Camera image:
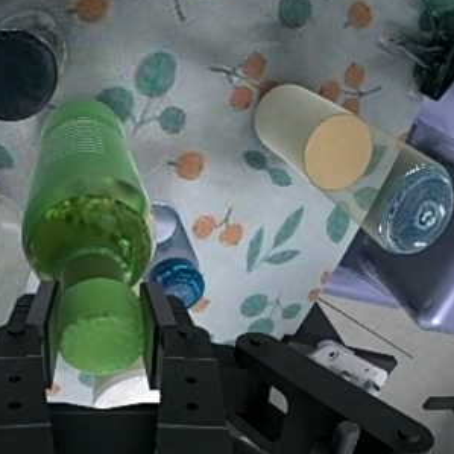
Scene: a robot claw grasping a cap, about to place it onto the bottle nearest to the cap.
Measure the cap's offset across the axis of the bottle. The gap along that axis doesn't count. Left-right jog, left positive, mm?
2 mm

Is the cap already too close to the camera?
Yes

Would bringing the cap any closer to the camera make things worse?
Yes

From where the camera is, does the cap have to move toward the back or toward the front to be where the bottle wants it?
back
